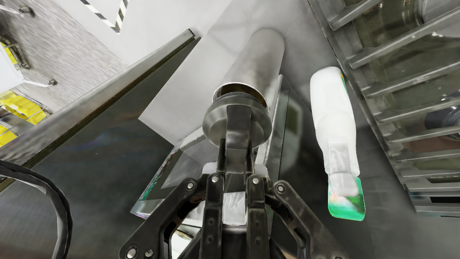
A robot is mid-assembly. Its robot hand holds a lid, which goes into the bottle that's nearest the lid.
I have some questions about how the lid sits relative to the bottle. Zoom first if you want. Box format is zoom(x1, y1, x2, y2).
zoom(170, 40, 320, 190)
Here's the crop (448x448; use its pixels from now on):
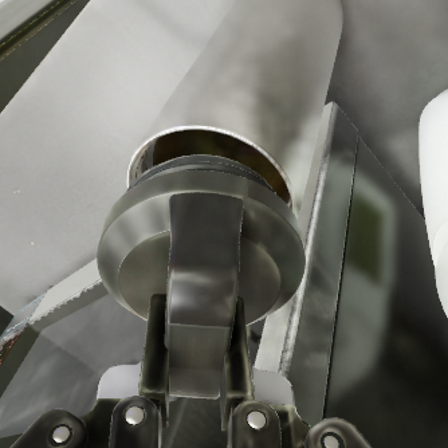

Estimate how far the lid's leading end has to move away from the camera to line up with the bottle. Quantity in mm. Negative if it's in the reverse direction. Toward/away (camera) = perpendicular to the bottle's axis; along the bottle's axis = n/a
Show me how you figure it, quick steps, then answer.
Leading end at (201, 218), bottle at (207, 204)
Gap along the axis ≈ 9.8 mm
Pushed straight in, it lands at (208, 203)
Its miss has a component of 1.9 px towards the camera
Scale that way ≈ 1.79 px/mm
Offset = 1.9 / 1.79 = 1.1 mm
Answer: 1.1

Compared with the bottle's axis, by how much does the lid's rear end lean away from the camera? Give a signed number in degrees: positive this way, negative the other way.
-4

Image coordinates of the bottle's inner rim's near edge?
(236, 137)

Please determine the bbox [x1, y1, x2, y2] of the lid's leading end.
[126, 152, 278, 269]

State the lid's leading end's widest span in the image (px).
153

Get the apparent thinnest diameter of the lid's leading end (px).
116

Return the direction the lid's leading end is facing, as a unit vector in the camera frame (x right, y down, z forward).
[0.06, -0.74, 0.67]

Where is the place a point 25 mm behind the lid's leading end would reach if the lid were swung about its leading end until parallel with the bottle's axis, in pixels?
(182, 261)

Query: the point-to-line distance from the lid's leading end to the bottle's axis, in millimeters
1.1
